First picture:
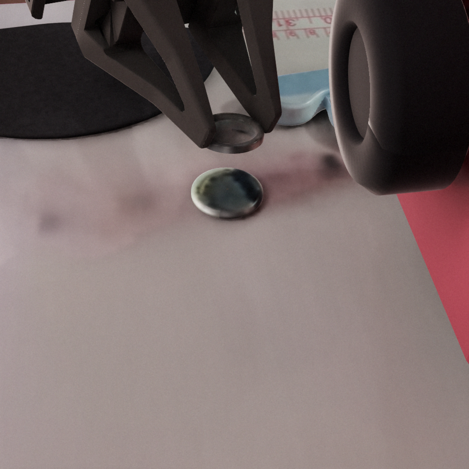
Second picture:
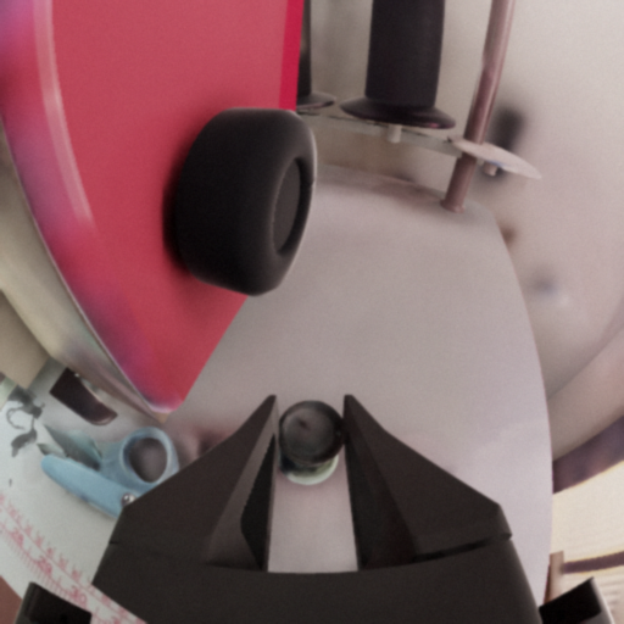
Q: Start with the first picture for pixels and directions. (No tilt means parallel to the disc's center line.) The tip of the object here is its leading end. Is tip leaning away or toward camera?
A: toward

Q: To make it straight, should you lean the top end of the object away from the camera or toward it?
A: toward

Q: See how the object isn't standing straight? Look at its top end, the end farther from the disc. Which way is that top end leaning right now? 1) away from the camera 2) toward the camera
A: 1
